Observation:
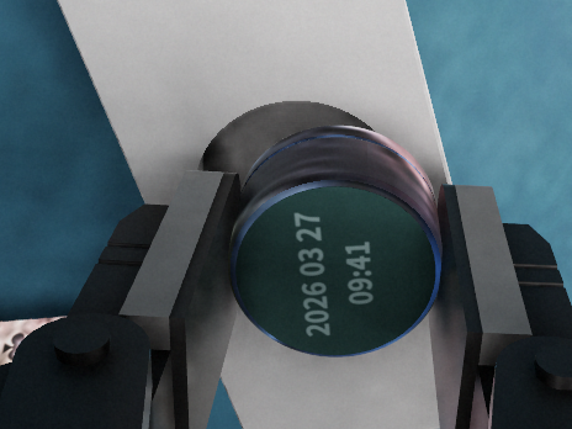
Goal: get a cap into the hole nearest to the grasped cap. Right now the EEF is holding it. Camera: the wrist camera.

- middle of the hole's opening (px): (299, 197)
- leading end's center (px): (337, 215)
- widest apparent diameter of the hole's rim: 208 px
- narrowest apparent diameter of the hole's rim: 183 px
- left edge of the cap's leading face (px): (237, 211)
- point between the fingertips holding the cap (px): (335, 263)
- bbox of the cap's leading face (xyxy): [237, 124, 435, 297]
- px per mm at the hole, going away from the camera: 6.1
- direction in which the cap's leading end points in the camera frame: [-0.03, -0.47, 0.88]
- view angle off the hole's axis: 28 degrees
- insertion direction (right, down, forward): [-0.04, -0.46, 0.89]
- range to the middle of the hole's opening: 13.6 cm
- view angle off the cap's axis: 29 degrees
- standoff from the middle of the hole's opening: 2.1 mm
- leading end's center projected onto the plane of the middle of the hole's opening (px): (337, 208)
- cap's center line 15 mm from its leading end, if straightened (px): (337, 271)
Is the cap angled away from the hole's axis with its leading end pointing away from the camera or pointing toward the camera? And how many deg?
toward, 1 degree
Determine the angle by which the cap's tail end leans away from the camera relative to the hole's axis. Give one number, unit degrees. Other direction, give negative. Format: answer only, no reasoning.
1
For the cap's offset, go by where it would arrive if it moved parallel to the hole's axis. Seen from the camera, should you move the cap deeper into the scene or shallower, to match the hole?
Shallower
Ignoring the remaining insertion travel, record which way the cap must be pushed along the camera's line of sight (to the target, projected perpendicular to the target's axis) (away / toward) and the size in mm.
Toward, 1.6 mm
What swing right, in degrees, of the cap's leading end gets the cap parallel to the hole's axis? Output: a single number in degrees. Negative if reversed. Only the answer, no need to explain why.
-1
